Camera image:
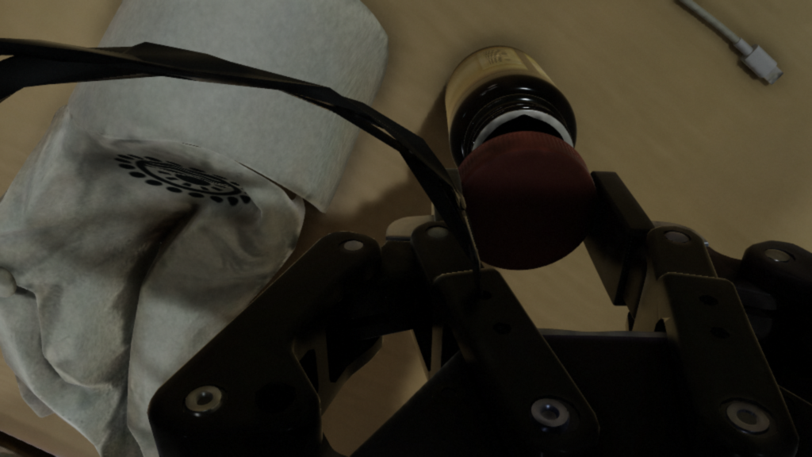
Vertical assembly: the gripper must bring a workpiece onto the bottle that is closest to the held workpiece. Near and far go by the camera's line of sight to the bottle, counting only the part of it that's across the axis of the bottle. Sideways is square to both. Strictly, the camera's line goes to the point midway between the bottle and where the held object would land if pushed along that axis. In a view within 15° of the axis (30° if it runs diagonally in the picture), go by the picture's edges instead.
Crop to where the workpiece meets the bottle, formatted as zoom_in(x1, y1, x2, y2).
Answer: zoom_in(390, 60, 630, 300)
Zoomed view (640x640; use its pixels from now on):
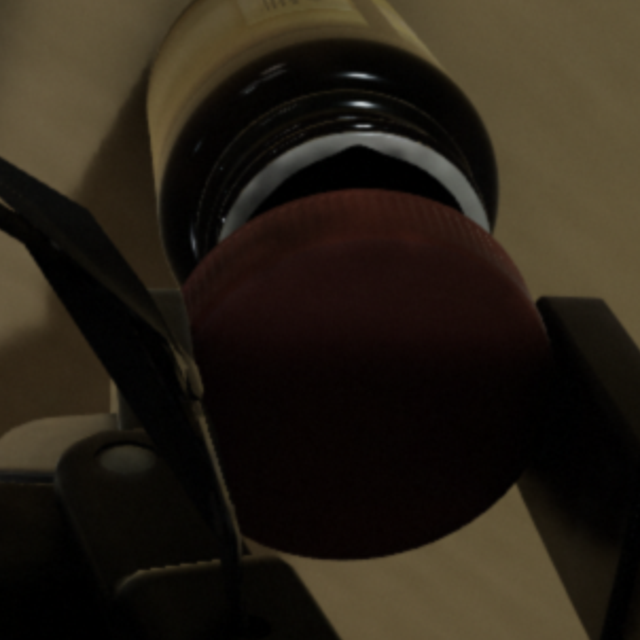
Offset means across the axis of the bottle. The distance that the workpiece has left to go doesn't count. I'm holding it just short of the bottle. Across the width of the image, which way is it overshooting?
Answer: To the left.
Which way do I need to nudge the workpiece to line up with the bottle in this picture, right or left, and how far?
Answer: Right, 4.5 mm
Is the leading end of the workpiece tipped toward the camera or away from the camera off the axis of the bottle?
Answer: toward
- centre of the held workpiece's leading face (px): (345, 359)
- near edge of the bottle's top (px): (305, 142)
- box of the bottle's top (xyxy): [213, 135, 489, 392]
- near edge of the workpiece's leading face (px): (283, 203)
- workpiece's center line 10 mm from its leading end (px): (358, 407)
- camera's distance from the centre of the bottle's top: 19.9 cm
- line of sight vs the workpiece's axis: 32 deg
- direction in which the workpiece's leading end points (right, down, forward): [0.03, -0.56, 0.83]
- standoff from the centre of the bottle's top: 0.0281 m
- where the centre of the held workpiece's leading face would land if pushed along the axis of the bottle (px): (313, 269)
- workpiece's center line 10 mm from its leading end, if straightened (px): (358, 397)
